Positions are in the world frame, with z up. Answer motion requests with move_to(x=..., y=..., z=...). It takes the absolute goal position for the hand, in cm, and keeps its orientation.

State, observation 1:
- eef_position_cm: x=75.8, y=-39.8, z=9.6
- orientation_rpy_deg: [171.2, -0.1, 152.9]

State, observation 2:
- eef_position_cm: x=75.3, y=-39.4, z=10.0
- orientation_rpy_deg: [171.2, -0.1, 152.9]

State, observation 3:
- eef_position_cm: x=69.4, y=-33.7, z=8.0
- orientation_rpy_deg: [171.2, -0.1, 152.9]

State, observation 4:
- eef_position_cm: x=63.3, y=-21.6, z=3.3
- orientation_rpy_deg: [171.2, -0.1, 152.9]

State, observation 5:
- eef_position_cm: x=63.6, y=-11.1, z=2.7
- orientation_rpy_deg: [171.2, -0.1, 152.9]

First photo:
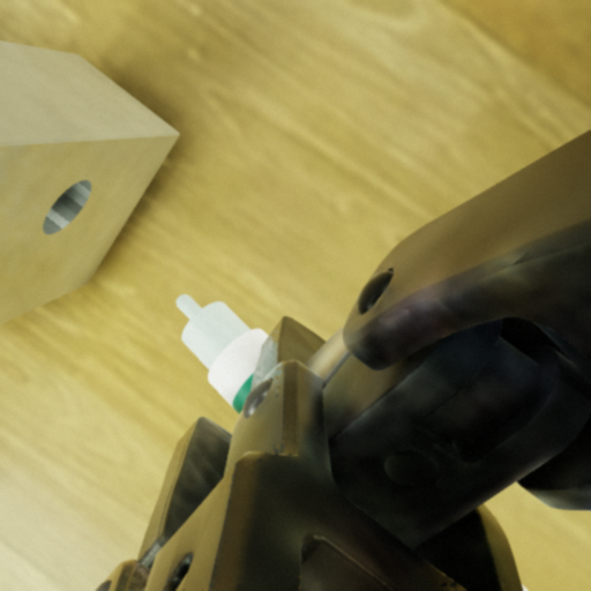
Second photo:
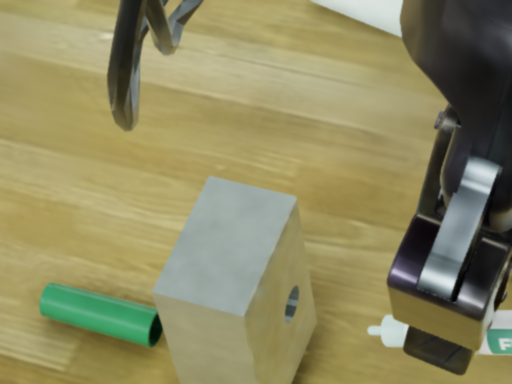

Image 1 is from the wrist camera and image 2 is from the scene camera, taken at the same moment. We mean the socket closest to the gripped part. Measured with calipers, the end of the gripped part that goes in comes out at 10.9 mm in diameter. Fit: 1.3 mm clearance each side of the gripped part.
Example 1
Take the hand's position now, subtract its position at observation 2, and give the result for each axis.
x=-11.7, y=28.3, z=-7.3

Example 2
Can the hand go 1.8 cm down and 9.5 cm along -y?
move_to(x=63.6, y=-20.6, z=0.9)
